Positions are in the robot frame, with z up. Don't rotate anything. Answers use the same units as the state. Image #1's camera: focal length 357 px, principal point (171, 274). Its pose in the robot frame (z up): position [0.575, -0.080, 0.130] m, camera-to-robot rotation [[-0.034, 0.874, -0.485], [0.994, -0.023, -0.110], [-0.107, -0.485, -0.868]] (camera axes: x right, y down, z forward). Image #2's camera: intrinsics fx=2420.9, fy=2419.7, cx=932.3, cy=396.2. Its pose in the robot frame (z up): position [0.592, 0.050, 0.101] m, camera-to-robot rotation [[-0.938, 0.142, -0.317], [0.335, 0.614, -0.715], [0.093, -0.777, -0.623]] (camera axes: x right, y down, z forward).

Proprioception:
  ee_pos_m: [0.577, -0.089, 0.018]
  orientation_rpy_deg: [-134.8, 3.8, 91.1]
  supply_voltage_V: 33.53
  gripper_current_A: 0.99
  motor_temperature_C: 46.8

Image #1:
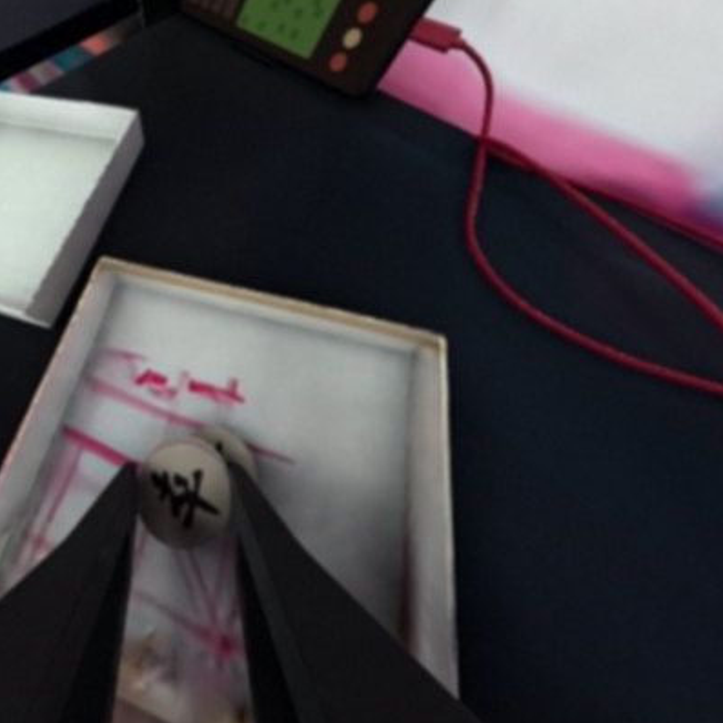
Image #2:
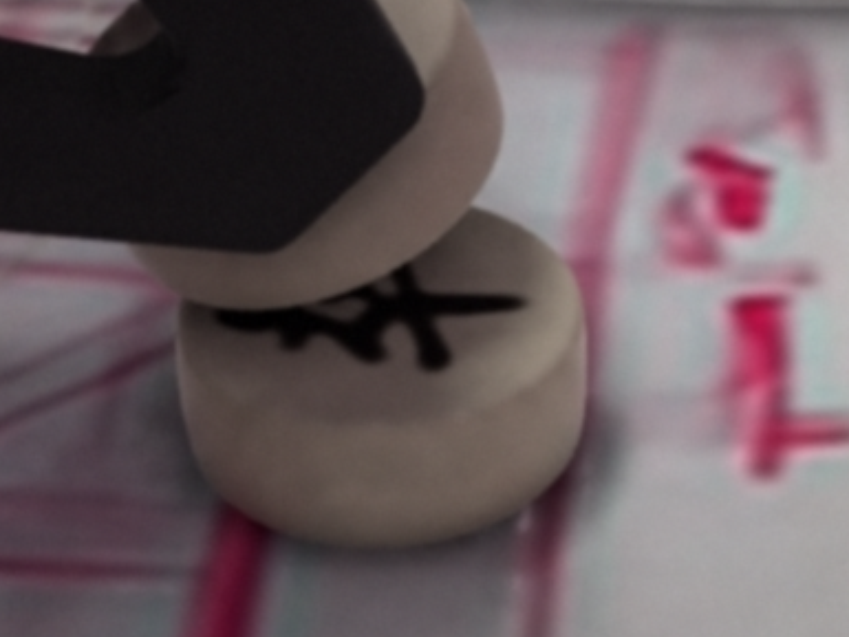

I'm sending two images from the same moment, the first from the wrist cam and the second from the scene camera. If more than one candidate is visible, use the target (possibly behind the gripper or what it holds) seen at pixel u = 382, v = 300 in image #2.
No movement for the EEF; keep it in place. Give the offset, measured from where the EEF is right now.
[0.000, 0.000, 0.000]
